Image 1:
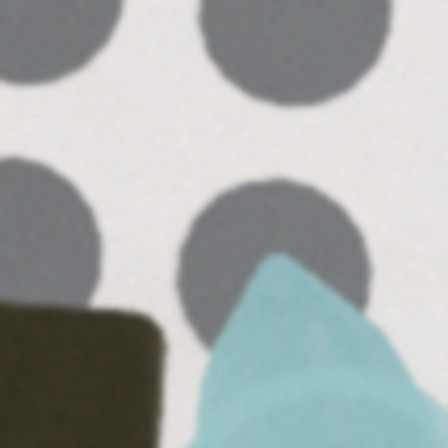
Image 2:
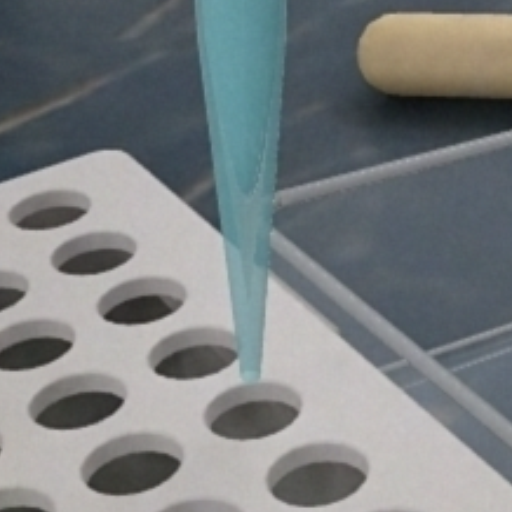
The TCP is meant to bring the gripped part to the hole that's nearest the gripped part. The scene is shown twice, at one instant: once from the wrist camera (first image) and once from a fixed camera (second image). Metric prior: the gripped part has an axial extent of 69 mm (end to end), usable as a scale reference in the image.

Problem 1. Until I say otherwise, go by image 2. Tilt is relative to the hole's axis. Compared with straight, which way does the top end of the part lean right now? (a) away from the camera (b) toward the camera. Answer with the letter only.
b
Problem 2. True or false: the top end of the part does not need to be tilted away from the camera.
False
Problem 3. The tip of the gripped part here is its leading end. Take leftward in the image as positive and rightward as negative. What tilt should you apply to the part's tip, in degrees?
-6°
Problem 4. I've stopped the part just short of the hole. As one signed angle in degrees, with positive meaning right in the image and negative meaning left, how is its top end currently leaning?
6°
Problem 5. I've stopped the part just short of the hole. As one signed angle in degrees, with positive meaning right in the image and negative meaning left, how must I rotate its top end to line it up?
-6°
